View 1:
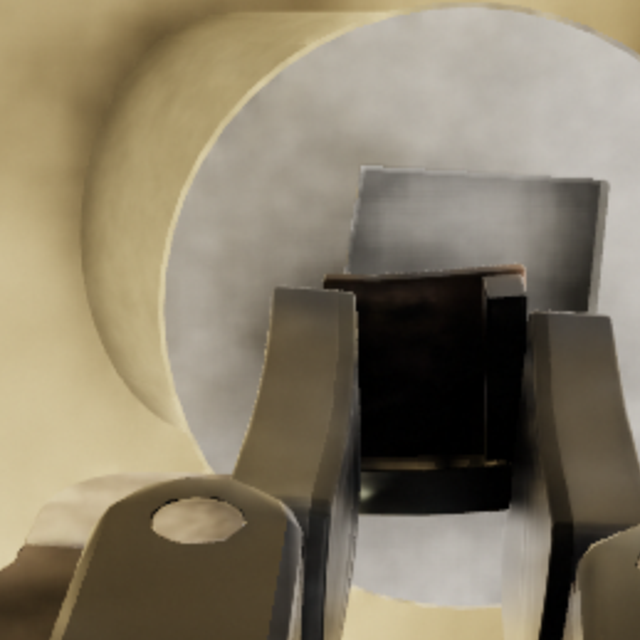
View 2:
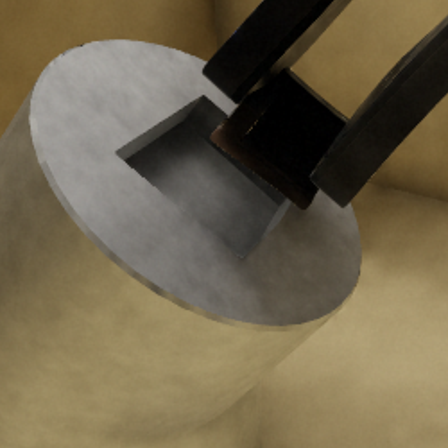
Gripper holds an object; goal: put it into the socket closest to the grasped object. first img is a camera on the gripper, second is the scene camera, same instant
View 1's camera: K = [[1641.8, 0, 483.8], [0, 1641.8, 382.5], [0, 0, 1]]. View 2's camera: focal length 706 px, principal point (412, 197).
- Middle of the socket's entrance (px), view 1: (468, 317)
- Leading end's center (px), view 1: (423, 379)
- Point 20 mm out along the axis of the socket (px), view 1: (477, 357)
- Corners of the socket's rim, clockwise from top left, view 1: (351, 159), (610, 181), (580, 469), (330, 451)
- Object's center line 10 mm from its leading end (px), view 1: (425, 428)
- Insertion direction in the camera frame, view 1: [-0.04, -0.19, 0.98]
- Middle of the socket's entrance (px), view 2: (222, 171)
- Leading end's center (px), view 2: (270, 156)
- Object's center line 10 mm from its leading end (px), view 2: (311, 109)
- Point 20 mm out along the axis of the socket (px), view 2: (301, 81)
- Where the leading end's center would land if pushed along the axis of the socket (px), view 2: (254, 174)
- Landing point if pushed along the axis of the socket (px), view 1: (423, 370)

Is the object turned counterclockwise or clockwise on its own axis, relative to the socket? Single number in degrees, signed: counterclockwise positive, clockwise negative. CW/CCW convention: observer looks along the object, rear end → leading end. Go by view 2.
6

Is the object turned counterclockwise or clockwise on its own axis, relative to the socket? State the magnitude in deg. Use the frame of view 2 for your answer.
6° counterclockwise

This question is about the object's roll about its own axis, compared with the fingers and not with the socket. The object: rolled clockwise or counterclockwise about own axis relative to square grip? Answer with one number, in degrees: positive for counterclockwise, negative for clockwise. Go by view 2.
5

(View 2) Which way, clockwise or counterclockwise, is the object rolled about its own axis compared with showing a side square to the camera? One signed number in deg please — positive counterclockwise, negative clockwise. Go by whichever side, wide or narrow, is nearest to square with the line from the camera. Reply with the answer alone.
4

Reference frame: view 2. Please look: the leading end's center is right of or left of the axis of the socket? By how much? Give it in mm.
4 mm right

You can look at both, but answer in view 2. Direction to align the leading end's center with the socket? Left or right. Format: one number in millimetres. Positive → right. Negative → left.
-4

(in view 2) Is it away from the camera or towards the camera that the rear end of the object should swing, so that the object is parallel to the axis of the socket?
Towards

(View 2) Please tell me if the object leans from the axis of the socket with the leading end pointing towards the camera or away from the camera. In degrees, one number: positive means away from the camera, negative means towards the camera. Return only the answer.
-12

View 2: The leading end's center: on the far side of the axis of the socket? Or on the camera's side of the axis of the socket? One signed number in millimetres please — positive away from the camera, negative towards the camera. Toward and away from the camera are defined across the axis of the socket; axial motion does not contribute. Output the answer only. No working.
5

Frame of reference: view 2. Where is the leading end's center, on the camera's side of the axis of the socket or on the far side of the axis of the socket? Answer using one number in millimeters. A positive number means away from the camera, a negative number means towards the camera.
5

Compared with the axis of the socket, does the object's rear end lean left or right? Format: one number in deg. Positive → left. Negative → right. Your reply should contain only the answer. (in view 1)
0

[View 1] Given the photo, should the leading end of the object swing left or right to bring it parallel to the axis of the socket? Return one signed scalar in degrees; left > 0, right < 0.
0
